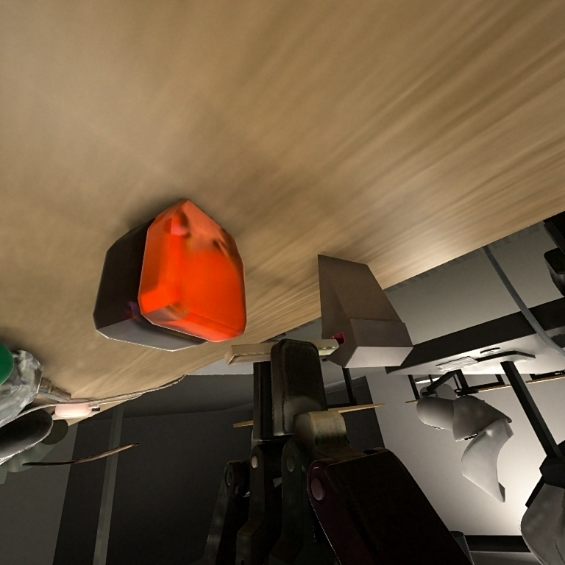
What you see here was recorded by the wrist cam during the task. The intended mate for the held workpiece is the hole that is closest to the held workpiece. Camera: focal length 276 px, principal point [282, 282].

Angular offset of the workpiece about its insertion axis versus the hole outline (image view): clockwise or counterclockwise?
counterclockwise

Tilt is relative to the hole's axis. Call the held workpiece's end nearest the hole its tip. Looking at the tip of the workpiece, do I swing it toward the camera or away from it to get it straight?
Toward

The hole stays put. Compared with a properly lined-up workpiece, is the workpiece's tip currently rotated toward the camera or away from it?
The tip is rotated 4° away from the camera.

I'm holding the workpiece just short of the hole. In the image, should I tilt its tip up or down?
Down

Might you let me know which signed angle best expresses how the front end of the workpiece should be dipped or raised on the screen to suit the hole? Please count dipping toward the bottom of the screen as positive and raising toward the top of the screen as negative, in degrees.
+4°

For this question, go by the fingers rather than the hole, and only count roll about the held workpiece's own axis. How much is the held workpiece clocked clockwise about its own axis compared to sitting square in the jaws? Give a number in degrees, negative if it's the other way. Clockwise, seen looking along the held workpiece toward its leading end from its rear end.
-12

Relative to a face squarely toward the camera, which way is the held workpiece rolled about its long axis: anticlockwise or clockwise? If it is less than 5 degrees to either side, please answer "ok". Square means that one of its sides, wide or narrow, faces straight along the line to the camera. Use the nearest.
anticlockwise

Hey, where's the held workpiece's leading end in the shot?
[332, 346]

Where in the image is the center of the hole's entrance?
[337, 340]

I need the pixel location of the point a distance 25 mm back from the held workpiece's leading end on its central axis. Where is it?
[295, 349]

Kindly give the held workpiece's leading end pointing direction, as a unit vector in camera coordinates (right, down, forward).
[0.82, 0.07, 0.56]

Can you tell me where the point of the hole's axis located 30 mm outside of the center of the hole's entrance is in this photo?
[290, 338]

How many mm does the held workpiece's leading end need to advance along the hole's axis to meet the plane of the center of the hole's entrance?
3.3 mm

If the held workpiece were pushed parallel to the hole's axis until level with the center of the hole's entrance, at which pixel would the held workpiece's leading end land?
[337, 346]

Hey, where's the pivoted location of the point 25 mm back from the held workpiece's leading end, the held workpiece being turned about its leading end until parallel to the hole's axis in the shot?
[293, 346]

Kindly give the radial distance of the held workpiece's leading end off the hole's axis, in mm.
3.5
